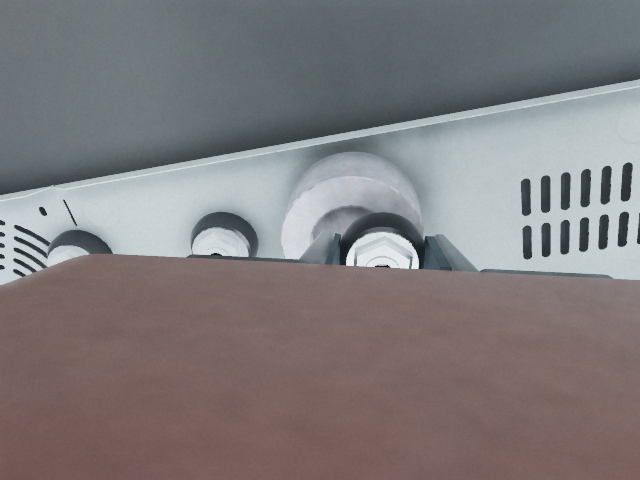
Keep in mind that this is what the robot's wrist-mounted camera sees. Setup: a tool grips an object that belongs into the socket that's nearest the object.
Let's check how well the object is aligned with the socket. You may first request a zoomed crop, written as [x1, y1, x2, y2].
[310, 70, 560, 320]
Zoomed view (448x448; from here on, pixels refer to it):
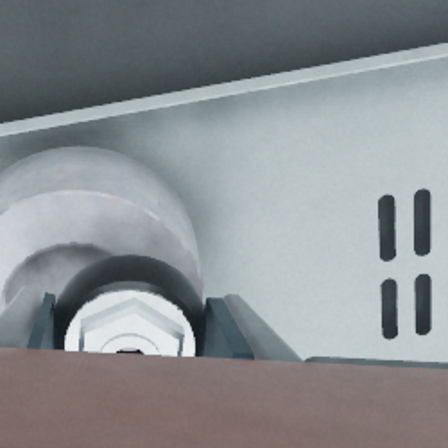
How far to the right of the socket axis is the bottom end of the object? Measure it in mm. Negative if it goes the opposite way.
10.9
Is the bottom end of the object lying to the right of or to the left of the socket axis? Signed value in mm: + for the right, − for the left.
10.9
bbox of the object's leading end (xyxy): [52, 254, 206, 390]
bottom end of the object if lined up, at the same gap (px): [73, 347]
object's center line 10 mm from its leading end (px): [129, 350]
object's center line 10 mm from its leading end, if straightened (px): [130, 352]
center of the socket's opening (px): [75, 310]
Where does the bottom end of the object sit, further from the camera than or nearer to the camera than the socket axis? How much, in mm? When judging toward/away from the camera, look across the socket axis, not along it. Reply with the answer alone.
5.3 mm nearer
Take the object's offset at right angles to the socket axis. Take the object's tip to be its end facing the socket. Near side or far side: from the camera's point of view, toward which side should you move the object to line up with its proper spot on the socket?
Far side
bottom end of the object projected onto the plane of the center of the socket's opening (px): [127, 289]
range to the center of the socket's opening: 20.0 cm
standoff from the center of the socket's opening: 14.3 mm
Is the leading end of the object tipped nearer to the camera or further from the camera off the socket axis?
further
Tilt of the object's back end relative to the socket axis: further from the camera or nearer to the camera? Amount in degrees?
3° nearer
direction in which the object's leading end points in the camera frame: [0.10, -0.45, 0.89]
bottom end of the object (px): [129, 324]
